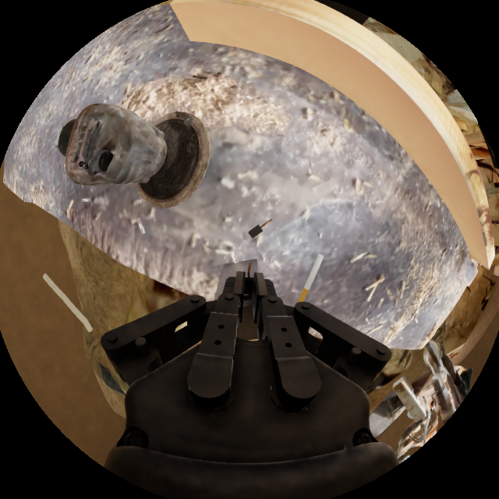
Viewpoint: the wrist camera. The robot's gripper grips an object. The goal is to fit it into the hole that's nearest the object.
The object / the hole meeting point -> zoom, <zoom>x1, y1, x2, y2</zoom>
<zoom>190, 230, 290, 330</zoom>
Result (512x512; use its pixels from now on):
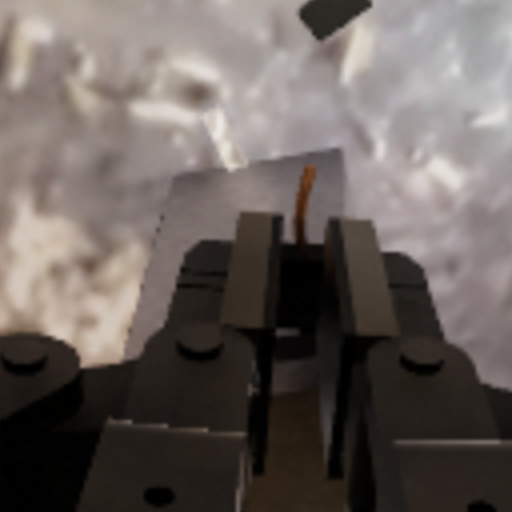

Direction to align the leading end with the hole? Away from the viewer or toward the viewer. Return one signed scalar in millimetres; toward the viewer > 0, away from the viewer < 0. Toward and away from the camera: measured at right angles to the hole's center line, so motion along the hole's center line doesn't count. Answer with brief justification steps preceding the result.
Leading end at (295, 321), hole at (299, 346)
Gap along the axis ≈ 2.9 mm
Pushed straight in, it lands at (299, 335)
Its miss has a component of 11.1 px away from the viewer
Scale that way ≈ 3.64 px/mm
Offset = 11.1 / 3.64 = 3.0 mm
=> +3.0

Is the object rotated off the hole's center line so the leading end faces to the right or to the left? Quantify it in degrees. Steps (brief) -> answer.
Leading end at (295, 321)
20 mm back along its center line: (305, 218)
If it were straight, that would be at (270, 216)
The difference has a component of 34.1 px to the right
At about 6.63 px/mm, that's 34.1 / 6.63 = 5.1 mm
Its tail end leans asin(5.1 / 20) = 15° that way, so its leading end points to the left
=> 15 deg left

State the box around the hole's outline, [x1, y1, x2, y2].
[268, 329, 329, 363]

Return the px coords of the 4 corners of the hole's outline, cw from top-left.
(270, 337), (329, 329), (329, 355), (268, 363)

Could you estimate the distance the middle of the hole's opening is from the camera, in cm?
15.0 cm

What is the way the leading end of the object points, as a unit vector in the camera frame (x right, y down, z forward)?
[-0.08, 0.90, 0.43]

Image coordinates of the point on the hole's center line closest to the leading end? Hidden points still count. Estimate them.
(295, 332)

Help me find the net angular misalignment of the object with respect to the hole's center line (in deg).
16
